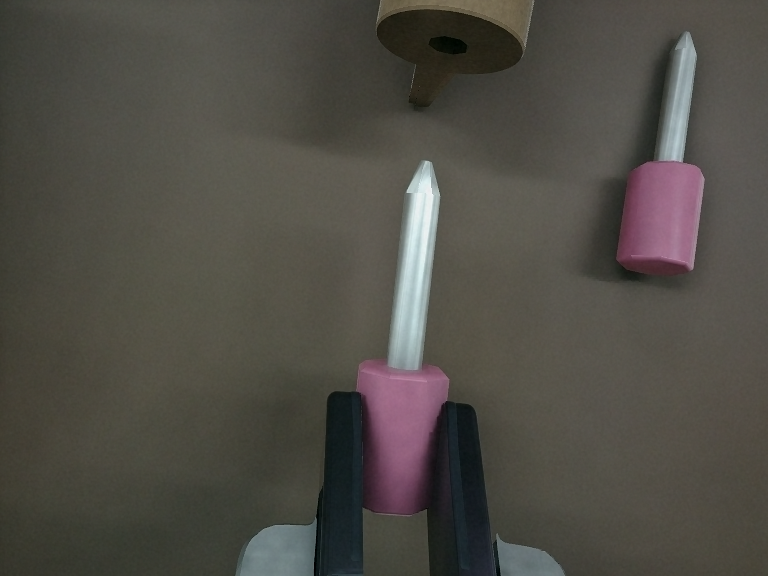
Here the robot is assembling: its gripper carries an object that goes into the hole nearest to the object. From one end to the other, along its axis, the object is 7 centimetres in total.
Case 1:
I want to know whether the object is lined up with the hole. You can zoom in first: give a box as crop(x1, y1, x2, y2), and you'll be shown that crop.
crop(200, 0, 630, 430)
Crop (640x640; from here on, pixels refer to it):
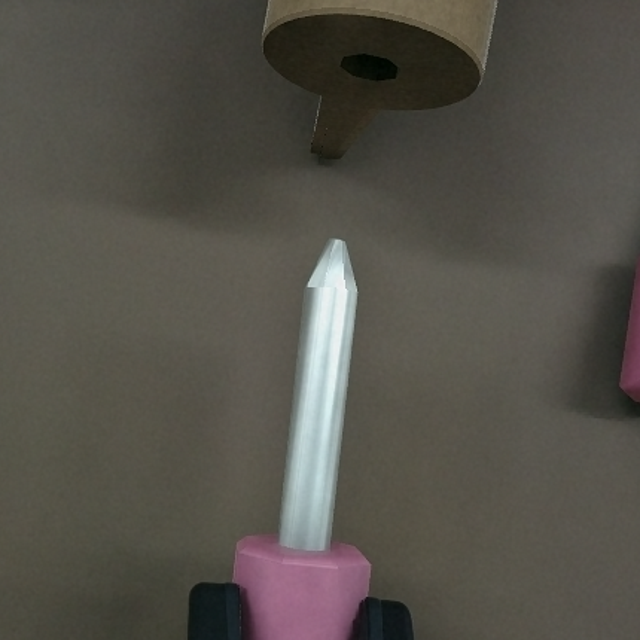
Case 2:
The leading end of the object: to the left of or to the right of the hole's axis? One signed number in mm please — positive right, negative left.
-0.2
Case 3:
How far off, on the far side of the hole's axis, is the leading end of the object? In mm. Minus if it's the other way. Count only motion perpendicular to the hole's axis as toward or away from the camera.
-0.6
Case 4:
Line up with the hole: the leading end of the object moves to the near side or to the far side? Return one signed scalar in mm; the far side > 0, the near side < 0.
0.6
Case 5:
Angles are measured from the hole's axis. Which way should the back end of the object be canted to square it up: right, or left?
It should be canted left.
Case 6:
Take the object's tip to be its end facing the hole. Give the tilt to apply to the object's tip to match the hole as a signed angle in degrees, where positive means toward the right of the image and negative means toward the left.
+4°
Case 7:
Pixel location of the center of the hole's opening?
(370, 67)
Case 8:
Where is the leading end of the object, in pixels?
(336, 239)
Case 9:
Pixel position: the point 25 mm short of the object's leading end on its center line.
(316, 421)
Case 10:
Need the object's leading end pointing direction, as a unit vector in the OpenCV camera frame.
[0.11, -0.99, -0.04]
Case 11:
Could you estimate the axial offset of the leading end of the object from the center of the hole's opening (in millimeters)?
23.8
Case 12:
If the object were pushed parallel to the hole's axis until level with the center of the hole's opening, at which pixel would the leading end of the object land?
(368, 65)
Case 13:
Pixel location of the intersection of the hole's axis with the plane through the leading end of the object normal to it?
(337, 240)
